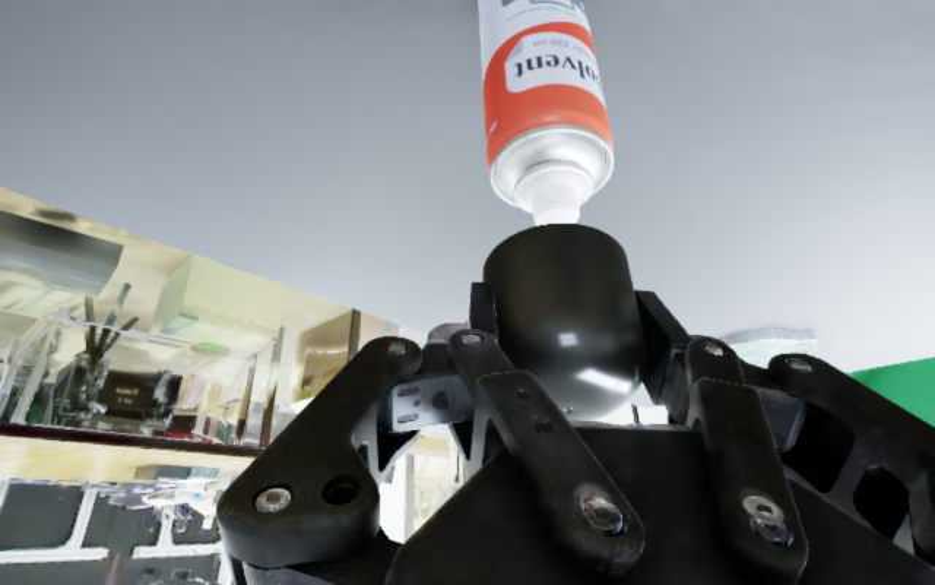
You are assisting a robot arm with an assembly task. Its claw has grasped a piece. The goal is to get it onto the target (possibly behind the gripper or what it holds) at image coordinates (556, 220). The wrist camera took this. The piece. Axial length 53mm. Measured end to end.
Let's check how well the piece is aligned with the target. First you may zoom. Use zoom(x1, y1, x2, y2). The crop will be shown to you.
zoom(350, 120, 670, 440)
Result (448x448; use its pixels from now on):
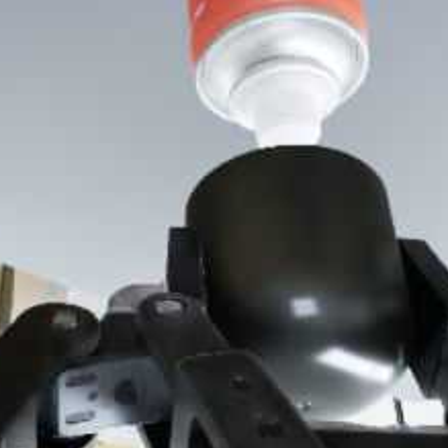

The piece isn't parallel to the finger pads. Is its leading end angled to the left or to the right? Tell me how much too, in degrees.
0.0°

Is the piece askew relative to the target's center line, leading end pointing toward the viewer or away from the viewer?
away

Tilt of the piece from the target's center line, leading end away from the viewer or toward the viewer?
away

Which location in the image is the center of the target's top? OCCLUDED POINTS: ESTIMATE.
[288, 140]

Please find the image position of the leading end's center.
[284, 215]

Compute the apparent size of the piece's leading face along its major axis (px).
204

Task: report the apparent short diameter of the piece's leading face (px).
128

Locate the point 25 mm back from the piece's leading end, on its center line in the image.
[292, 296]

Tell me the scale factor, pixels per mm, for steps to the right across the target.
3.6

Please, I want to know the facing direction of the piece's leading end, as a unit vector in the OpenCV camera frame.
[0.03, -0.79, 0.61]

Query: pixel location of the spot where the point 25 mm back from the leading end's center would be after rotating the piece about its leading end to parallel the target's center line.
[295, 305]

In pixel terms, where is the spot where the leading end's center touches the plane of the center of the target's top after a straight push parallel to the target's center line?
[275, 135]
